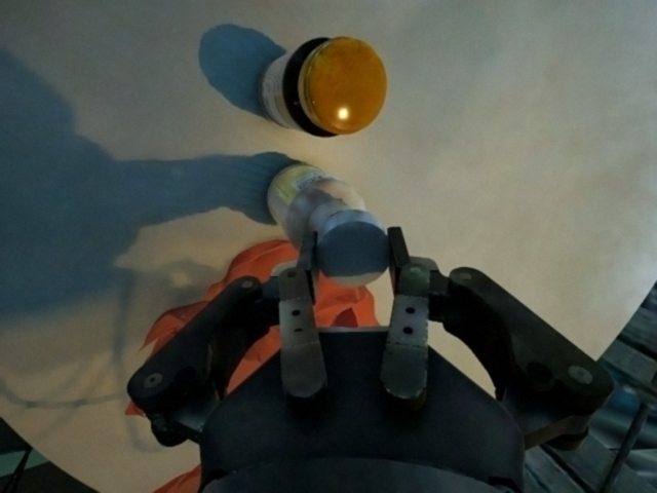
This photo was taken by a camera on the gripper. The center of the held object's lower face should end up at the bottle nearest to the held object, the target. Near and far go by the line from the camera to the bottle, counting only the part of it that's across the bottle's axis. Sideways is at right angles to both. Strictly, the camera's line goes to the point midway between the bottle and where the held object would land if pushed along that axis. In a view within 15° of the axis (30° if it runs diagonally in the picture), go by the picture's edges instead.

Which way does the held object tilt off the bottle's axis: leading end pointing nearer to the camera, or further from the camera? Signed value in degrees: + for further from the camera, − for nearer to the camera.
10.4

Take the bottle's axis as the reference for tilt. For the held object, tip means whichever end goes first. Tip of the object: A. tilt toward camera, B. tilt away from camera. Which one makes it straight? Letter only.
A

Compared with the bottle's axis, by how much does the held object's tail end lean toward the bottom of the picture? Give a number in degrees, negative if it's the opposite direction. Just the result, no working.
16.1

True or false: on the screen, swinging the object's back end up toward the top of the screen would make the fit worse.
False
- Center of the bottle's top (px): (343, 235)
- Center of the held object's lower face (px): (351, 242)
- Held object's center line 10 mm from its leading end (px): (353, 250)
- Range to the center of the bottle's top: 19.1 cm
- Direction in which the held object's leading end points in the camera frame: [-0.04, -0.47, 0.88]
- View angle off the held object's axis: 27.8 deg
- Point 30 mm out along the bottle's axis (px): (366, 255)
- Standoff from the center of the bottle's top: 11.2 mm
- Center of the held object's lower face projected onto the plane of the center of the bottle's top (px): (343, 235)
